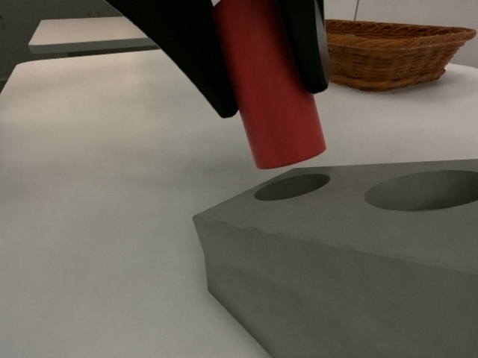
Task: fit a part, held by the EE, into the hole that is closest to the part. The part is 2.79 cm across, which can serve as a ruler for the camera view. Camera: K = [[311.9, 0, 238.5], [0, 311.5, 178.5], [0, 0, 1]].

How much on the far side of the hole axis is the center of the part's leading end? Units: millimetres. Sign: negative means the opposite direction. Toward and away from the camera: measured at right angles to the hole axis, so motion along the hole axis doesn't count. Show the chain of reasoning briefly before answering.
Leading end at [290, 158], hole at [291, 186]
Gap along the axis ≈ 9.3 mm
Pushed straight in, it lands at [296, 180]
Its miss has a component of 4.0 px farther from the camera
Scale that way ≈ 0.65 px/mm
Offset = 4.0 / 0.65 = 6.2 mm
So: 6.2
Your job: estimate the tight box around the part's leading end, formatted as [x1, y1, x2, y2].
[256, 147, 326, 170]
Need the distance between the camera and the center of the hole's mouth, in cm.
11.9 cm
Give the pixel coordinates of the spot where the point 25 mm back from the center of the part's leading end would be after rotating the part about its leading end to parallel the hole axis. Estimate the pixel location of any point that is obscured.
[274, 94]
